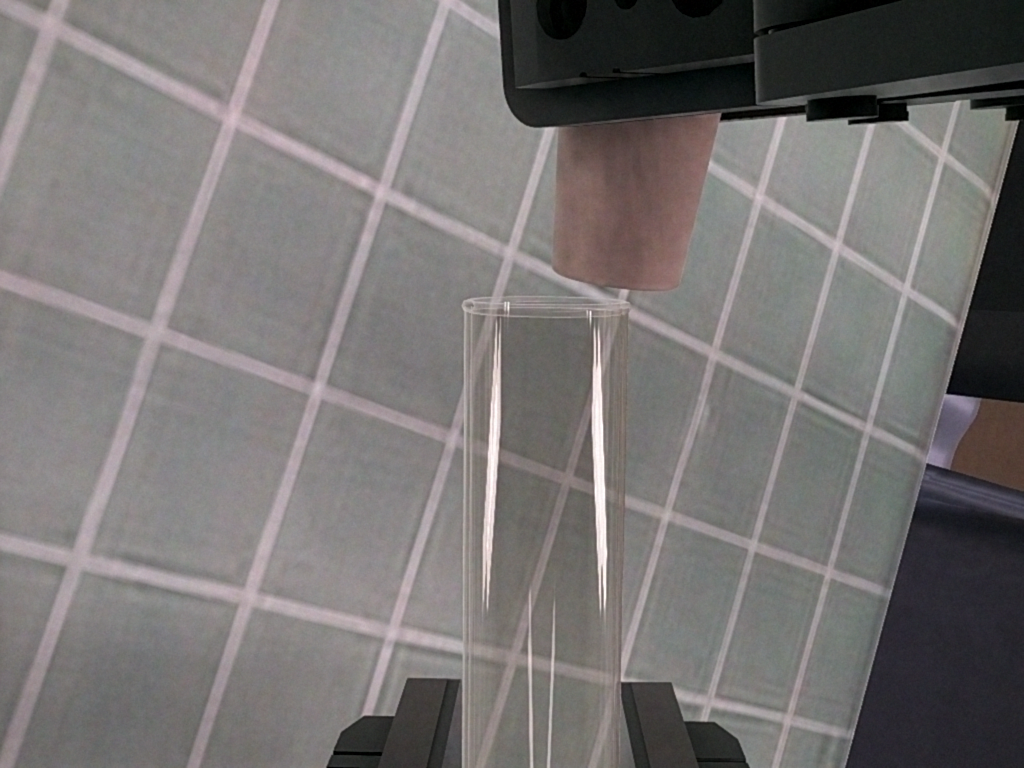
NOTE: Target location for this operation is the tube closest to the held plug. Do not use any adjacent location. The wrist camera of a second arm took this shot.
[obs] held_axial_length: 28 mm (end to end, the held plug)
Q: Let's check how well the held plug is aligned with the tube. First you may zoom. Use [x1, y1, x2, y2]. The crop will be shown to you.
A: [390, 0, 870, 480]
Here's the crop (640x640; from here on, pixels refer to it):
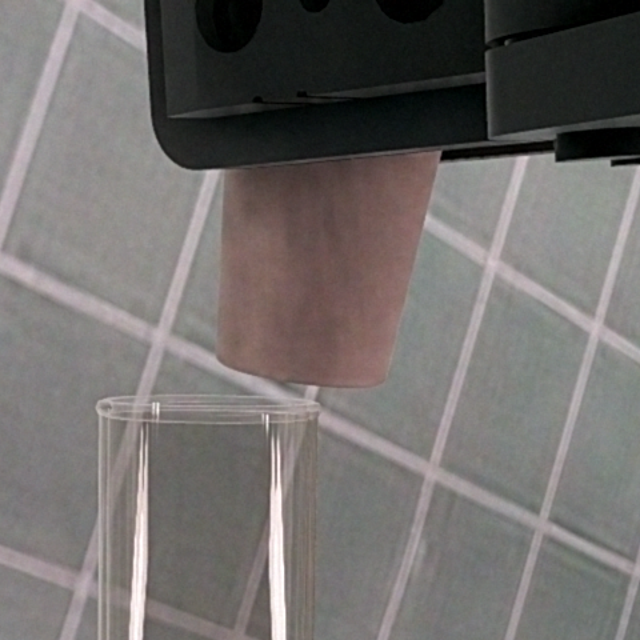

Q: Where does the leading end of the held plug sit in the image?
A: x=299, y=372

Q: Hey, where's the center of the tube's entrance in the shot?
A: x=208, y=401

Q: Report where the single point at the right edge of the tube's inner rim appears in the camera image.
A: x=306, y=402

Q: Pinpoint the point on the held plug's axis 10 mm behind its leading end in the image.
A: x=315, y=260

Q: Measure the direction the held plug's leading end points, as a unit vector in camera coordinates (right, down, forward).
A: [-0.12, 0.96, 0.24]

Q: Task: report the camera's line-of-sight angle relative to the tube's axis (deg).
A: 87 degrees

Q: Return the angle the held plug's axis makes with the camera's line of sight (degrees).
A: 82 degrees

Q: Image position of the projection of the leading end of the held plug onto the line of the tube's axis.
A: x=209, y=373

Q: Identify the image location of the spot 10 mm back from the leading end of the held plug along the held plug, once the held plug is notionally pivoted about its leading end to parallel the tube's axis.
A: x=302, y=259

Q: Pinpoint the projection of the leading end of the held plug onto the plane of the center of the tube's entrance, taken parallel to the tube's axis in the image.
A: x=299, y=399

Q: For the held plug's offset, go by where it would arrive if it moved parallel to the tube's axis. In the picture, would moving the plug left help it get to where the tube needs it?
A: Yes

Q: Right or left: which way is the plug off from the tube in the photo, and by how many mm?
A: Right, 8.0 mm

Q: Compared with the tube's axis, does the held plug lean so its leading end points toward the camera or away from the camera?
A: Away

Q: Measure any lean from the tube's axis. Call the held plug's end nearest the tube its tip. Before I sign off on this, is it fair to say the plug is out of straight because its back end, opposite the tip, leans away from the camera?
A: No

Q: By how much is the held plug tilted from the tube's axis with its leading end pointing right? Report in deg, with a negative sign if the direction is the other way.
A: -7

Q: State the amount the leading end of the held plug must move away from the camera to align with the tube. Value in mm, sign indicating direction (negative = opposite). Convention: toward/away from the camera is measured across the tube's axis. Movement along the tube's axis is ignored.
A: -5.2

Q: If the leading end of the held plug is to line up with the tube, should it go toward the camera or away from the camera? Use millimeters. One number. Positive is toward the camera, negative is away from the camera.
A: +5.2

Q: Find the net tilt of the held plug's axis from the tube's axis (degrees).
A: 9 degrees
